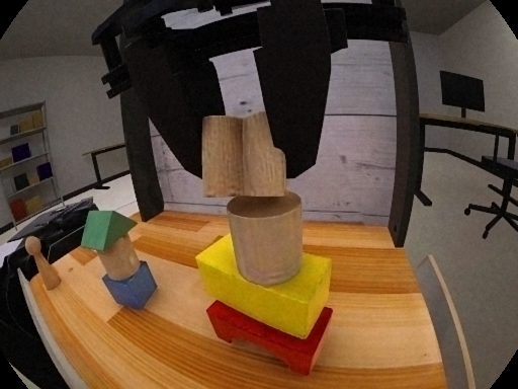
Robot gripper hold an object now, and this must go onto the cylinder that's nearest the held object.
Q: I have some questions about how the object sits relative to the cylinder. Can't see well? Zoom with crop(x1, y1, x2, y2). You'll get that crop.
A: crop(150, 80, 360, 290)
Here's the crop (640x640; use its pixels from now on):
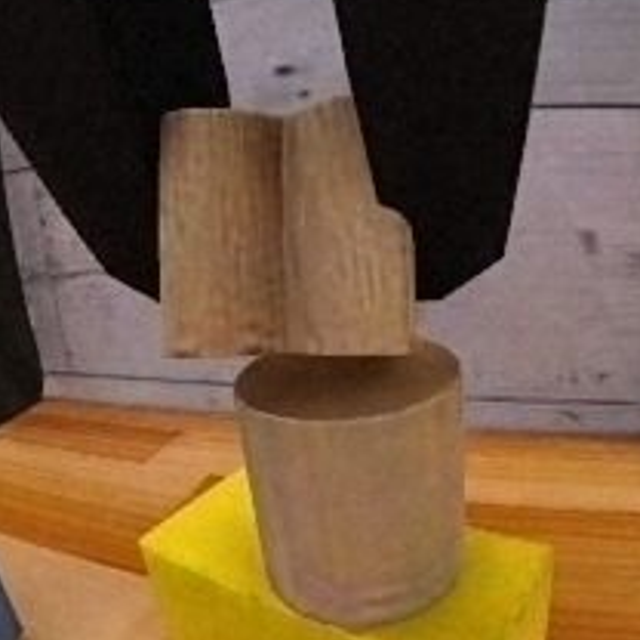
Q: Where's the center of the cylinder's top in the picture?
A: (346, 369)
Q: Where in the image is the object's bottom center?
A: (300, 349)
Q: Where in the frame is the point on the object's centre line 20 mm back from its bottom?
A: (295, 171)
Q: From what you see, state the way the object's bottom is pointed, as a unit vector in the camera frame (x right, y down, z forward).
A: [0.03, 1.00, 0.06]
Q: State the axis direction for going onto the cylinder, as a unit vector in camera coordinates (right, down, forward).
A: [0.10, 0.94, 0.33]
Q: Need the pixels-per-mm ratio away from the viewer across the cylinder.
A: 3.0
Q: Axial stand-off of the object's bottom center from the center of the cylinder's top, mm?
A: 5 mm
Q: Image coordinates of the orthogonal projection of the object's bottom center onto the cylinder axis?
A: (342, 328)
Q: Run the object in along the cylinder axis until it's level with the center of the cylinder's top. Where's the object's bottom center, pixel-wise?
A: (305, 392)
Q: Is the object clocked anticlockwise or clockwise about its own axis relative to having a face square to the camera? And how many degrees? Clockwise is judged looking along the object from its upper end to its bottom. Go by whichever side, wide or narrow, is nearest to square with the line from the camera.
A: clockwise, 9°
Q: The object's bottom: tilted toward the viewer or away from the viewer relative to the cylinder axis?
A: toward
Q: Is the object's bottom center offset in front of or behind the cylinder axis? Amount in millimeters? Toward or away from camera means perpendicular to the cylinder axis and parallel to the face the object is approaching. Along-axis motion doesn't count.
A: in front, 6 mm
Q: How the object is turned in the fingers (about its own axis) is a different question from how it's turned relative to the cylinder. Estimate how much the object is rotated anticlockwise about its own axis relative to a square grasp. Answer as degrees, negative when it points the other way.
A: 10
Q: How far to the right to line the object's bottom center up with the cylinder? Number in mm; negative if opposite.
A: 5
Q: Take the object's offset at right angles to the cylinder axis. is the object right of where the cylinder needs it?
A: no
